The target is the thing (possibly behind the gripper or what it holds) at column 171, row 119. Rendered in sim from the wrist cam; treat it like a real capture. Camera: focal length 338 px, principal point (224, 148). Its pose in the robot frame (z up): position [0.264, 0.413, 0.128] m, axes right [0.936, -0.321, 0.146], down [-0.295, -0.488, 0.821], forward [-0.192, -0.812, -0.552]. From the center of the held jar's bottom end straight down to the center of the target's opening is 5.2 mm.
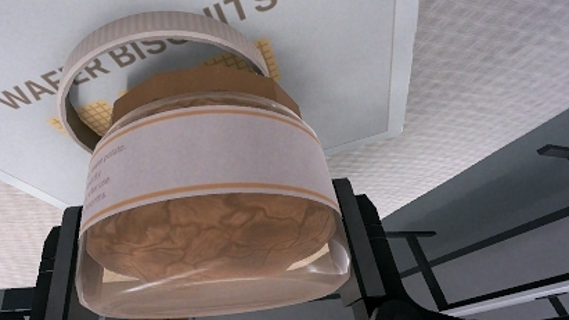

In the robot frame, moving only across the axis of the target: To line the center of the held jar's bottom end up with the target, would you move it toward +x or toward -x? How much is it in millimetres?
-x, 10.4 mm
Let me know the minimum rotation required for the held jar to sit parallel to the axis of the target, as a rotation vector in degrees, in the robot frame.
[-1, 4, 0]
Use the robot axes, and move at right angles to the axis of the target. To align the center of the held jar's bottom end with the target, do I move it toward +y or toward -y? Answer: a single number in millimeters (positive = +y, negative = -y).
+9.0
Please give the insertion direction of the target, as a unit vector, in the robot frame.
[0.00, 0.00, -1.00]
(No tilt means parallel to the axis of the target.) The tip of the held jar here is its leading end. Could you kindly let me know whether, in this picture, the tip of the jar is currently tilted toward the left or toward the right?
The tip is tilted toward the right.
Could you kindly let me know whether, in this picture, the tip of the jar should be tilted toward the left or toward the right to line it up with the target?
The tip should be tilted toward the left.
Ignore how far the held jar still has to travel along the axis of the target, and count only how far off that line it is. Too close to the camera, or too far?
Too far.
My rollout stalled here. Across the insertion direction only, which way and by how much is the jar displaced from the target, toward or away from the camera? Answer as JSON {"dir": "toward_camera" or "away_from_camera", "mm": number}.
{"dir": "away_from_camera", "mm": 4.9}
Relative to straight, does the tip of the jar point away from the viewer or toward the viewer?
toward
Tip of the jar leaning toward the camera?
Yes
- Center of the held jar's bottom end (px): (205, 133)
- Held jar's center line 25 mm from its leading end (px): (209, 190)
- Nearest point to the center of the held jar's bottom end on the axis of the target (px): (172, 129)
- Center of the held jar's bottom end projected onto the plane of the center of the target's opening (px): (204, 123)
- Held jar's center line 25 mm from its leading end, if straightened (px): (213, 188)
